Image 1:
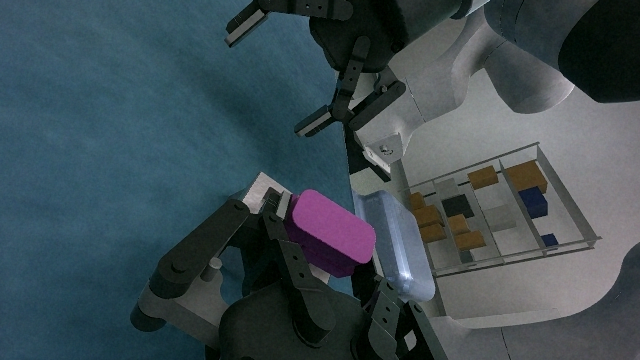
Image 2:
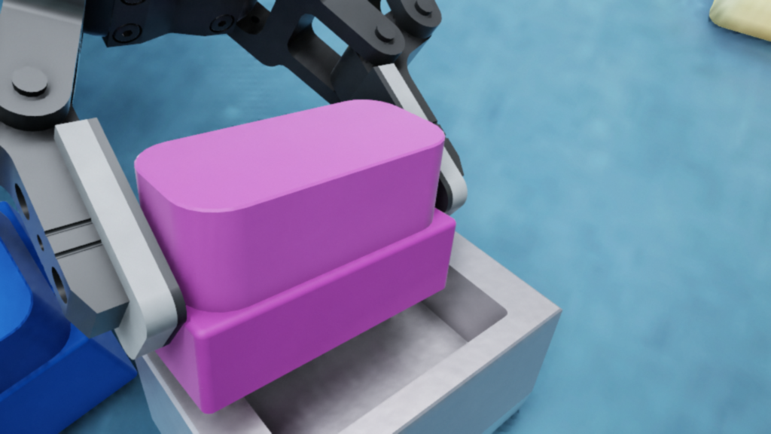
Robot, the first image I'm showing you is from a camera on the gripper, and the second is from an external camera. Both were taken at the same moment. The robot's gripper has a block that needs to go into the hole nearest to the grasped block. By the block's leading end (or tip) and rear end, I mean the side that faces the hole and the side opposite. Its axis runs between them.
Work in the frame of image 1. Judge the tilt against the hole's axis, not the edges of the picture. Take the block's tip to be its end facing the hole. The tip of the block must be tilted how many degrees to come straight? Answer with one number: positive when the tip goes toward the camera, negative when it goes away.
+7°

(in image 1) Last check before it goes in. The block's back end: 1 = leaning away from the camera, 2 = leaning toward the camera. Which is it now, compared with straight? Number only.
2

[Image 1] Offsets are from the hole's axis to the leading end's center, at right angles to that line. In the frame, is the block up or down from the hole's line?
It's down from the line in the frame.

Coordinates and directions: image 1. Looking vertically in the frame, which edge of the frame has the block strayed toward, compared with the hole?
The bottom edge

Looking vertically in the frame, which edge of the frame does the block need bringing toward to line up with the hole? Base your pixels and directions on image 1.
The top edge
